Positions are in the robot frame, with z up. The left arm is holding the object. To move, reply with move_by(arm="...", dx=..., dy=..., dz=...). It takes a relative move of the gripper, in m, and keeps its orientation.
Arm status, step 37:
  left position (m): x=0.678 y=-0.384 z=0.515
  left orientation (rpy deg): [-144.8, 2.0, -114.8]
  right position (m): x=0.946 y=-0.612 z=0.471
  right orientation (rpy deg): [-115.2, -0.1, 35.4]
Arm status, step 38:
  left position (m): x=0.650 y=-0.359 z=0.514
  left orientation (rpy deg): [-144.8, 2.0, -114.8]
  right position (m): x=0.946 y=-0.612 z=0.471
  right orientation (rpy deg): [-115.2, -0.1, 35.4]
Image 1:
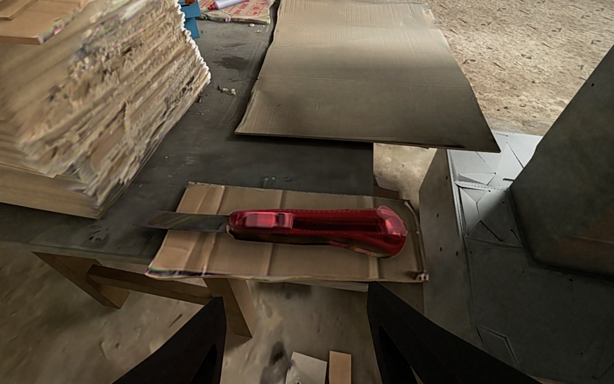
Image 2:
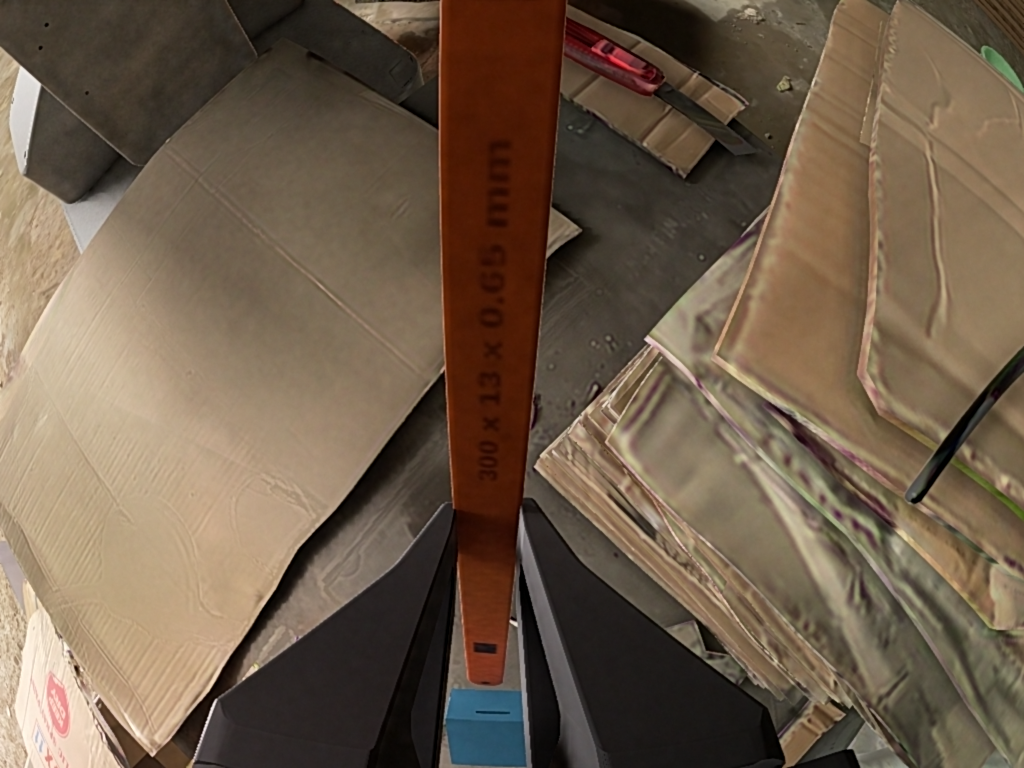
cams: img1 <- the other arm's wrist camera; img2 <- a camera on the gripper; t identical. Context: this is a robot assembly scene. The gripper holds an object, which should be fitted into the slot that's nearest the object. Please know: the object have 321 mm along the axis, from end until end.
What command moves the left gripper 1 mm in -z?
move_by(arm="left", dx=0.000, dy=0.000, dz=-0.001)
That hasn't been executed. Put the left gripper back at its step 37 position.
move_by(arm="left", dx=0.028, dy=-0.025, dz=0.001)
